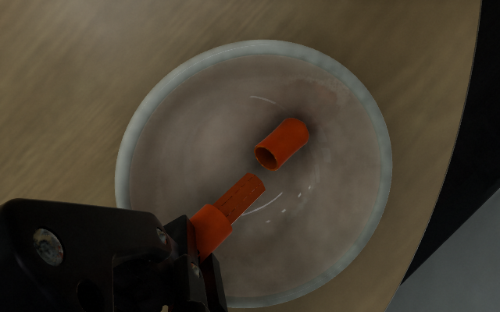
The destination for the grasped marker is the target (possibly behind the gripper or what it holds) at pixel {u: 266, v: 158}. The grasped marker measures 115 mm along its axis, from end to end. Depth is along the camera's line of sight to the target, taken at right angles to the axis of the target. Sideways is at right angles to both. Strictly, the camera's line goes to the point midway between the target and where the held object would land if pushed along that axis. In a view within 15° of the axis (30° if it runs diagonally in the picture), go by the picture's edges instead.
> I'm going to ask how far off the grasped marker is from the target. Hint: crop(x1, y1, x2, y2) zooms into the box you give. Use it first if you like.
crop(180, 110, 330, 260)
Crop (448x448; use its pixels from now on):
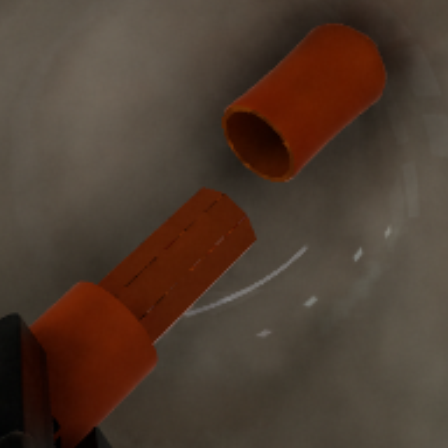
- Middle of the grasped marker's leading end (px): x=225, y=218
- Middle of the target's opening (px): x=257, y=144
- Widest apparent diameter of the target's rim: 81 px
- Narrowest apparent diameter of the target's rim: 43 px
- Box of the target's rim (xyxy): [226, 111, 289, 177]
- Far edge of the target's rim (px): x=242, y=159
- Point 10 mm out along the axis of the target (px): x=222, y=177
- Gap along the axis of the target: 18.1 mm
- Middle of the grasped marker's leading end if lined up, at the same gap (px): x=192, y=204
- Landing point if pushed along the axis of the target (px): x=290, y=156
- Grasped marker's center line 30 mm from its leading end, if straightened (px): x=100, y=337

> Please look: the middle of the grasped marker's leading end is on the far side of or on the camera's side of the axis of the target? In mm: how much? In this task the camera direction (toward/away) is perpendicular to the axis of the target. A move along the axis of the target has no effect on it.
Camera's side, 5.3 mm

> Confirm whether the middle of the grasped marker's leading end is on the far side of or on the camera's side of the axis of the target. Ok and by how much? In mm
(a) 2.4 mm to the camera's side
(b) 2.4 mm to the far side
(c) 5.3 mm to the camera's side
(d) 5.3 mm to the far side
c
